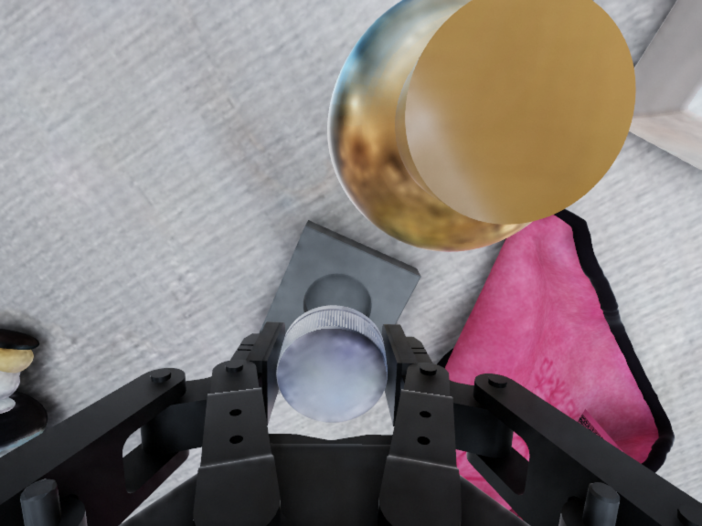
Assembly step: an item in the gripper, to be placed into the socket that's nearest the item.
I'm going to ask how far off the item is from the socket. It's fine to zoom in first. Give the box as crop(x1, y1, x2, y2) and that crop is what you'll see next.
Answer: crop(200, 110, 460, 370)
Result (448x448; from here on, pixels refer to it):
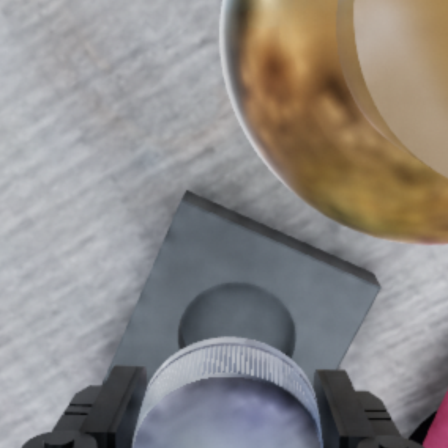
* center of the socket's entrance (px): (236, 338)
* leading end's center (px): (230, 416)
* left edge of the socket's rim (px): (177, 332)
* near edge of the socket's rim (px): (242, 282)
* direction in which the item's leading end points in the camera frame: [-0.01, -0.30, 0.95]
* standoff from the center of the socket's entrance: 79 mm
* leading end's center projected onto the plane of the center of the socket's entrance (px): (241, 299)
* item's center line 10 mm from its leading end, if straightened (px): (228, 440)
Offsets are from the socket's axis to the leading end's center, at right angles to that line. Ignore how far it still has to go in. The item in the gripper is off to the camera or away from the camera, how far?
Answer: To the camera, 14 mm.
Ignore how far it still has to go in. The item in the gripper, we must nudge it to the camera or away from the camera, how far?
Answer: Away from the camera, 14 mm.
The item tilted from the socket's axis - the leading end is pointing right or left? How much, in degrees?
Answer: left, 1°
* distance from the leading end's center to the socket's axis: 14 mm
